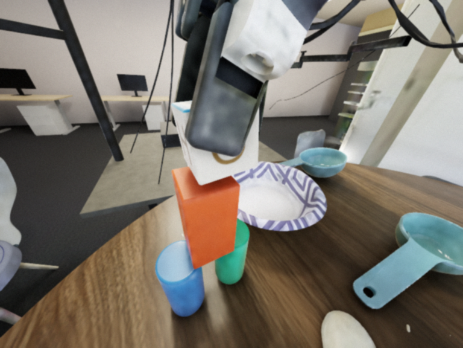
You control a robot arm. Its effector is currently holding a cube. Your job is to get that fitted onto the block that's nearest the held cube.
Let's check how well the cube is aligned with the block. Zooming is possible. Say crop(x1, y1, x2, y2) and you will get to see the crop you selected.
crop(140, 110, 310, 280)
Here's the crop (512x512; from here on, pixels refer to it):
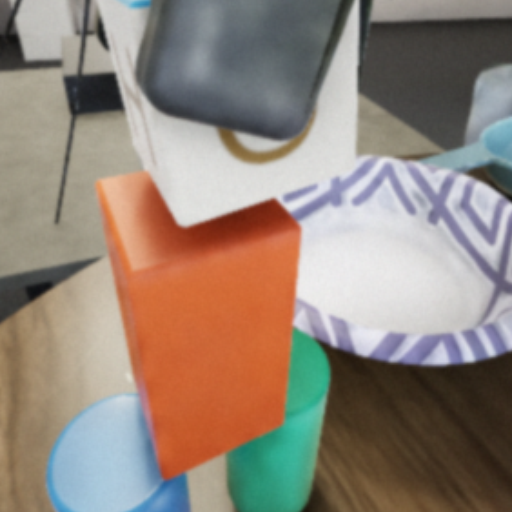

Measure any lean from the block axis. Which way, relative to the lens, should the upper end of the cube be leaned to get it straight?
Toward the lens

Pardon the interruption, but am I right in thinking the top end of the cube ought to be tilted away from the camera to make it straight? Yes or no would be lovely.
No

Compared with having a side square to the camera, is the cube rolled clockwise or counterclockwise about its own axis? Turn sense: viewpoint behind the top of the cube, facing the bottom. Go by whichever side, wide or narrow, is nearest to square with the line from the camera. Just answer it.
Counterclockwise

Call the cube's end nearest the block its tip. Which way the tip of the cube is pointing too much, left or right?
It points too much to the right.

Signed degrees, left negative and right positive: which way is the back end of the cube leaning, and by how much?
-6°

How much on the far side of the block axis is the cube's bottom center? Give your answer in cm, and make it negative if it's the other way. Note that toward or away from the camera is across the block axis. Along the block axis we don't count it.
0.3
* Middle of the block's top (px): (192, 200)
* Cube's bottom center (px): (238, 161)
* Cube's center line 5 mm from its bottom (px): (234, 136)
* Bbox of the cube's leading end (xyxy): [135, 115, 358, 232]
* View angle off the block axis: 56 degrees
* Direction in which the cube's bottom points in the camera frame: [0.07, 0.85, 0.53]
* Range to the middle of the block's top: 8.3 cm
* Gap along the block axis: 0.6 cm
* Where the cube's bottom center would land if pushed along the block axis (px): (238, 190)
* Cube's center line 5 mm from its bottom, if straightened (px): (238, 136)
